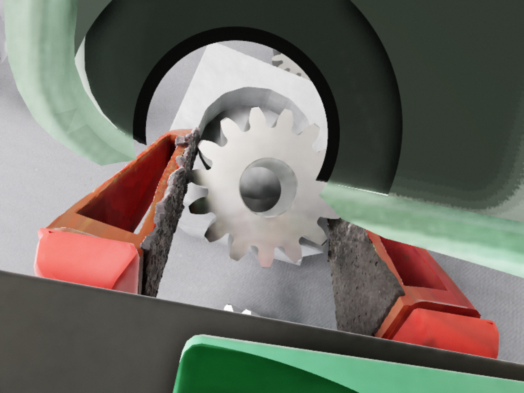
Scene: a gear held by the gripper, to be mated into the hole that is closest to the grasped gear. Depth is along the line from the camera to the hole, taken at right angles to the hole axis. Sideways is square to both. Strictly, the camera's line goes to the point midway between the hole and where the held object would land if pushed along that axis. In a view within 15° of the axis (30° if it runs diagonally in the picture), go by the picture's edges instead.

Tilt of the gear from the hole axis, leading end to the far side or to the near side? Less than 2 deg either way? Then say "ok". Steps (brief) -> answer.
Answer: Leading end at (258, 189)
20 mm back along its center line: (266, 187)
If it were straight, that would be at (269, 172)
The difference has a component of 14.7 px to the near side
At about 3.44 px/mm, that's 14.7 / 3.44 = 4.3 mm
Its tail end leans asin(4.3 / 20) = 12° that way, so its leading end points to the far side
Answer: far side
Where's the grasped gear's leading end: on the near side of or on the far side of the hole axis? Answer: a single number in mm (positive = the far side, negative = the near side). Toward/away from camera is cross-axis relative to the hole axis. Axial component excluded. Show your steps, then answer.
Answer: Leading end at (258, 189), hole at (257, 140)
Gap along the axis ≈ 7.7 mm
Pushed straight in, it lands at (255, 194)
Its miss has a component of 49.0 px to the near side
Scale that way ≈ 2.63 px/mm
Offset = 49.0 / 2.63 = 18.6 mm
Answer: -18.6
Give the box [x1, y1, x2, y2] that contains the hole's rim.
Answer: [197, 87, 314, 199]
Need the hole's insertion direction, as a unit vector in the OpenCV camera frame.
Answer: [-0.17, 0.22, 0.96]
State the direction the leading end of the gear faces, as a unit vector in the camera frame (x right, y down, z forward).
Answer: [-0.12, 0.00, 0.99]
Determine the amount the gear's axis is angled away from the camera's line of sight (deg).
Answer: 6 deg
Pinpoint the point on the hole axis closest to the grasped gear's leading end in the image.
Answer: (260, 132)
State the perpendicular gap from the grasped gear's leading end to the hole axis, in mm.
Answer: 20.3 mm
